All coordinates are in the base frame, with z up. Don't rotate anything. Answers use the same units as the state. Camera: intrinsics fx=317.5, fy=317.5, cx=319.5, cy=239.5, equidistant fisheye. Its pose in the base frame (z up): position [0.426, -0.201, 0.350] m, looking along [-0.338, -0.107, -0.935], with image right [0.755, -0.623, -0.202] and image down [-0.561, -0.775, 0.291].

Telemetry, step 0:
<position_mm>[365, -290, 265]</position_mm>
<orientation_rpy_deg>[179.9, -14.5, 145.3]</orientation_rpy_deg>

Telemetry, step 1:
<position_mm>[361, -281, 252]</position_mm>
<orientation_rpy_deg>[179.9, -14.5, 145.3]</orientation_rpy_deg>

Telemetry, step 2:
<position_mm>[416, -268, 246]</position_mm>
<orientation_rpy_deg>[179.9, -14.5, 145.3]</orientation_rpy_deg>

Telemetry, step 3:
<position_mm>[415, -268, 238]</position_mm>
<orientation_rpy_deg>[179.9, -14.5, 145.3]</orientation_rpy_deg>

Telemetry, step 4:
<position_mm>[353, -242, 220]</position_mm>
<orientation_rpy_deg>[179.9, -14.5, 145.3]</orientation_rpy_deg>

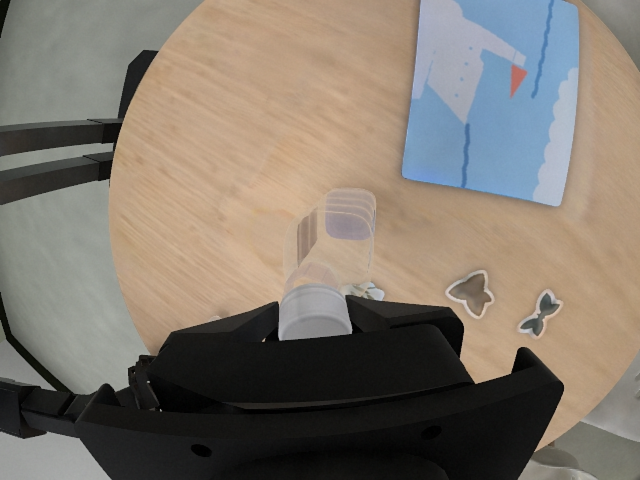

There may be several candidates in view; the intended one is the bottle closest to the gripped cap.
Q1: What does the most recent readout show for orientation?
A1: [179.9, -14.5, 145.3]
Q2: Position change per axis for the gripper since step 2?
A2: [-63, 26, -26]
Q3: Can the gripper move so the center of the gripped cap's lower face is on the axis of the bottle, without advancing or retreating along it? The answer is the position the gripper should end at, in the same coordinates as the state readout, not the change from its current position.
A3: [350, -239, 220]
